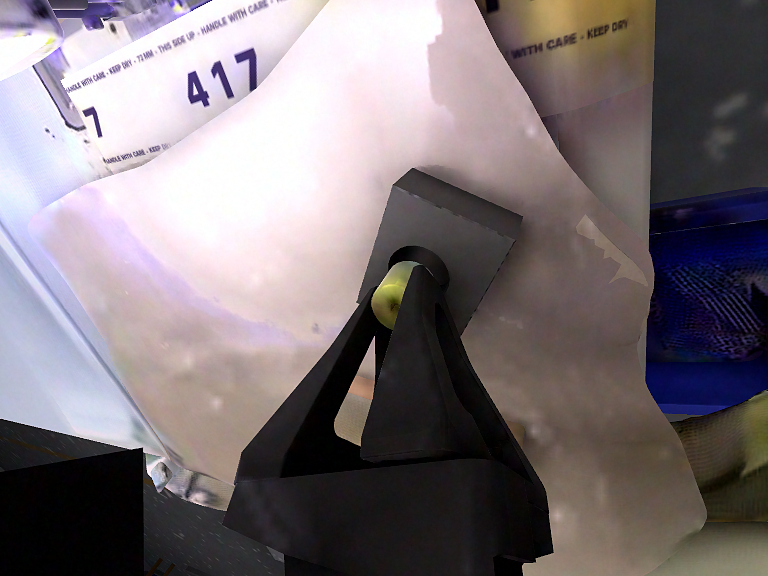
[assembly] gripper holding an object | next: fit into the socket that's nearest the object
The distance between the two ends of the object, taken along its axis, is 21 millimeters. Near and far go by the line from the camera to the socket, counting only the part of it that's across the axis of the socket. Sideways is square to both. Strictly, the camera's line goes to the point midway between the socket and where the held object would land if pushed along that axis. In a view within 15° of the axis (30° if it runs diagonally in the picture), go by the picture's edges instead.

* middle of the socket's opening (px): (418, 274)
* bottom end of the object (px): (411, 283)
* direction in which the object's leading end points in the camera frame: [0.31, -0.44, 0.84]
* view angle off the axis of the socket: 35°
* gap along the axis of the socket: 0.0055 m
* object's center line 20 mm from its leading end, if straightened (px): (393, 311)
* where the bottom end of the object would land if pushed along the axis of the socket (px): (415, 276)
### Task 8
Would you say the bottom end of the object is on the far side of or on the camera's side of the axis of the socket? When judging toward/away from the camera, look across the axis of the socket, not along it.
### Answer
far side
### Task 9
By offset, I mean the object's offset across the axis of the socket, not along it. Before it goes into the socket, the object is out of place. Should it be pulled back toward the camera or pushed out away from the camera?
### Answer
Pulled back
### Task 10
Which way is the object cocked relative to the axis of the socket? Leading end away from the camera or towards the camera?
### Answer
away
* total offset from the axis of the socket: 0.0016 m
